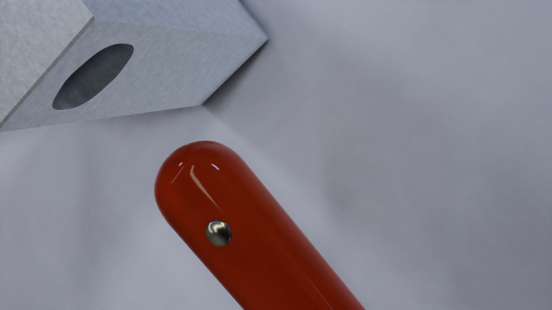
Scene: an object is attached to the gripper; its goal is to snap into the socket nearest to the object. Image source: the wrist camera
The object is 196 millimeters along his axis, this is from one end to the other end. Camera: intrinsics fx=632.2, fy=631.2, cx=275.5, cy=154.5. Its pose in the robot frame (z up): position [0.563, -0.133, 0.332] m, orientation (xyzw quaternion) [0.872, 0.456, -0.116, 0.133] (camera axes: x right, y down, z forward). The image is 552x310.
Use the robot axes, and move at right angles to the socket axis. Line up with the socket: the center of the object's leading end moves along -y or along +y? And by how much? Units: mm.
-y, 6.3 mm
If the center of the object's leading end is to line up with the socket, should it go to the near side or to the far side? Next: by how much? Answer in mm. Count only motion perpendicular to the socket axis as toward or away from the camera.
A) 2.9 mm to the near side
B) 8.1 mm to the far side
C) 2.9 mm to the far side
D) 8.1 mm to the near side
B
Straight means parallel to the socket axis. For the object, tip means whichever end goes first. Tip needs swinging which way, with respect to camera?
Away from the camera.
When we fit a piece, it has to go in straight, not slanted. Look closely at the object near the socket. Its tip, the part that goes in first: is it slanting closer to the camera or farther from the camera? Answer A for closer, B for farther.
A
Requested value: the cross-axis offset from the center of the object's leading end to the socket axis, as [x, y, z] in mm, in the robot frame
[0.6, -6.3, -5.8]
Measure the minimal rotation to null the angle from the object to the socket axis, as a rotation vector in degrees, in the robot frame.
[0, -5, 0]
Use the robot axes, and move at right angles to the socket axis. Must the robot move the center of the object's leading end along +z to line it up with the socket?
no
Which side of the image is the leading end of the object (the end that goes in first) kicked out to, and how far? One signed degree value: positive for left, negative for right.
2.2°
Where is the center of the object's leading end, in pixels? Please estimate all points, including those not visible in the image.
[172, 152]
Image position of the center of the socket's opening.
[93, 77]
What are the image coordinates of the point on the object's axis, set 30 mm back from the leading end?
[279, 277]
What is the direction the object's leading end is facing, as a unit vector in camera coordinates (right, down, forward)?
[-0.65, -0.76, 0.03]
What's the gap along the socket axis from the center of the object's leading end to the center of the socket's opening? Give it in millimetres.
23.8 mm
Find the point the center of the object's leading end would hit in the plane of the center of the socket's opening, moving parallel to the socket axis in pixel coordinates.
[95, 55]
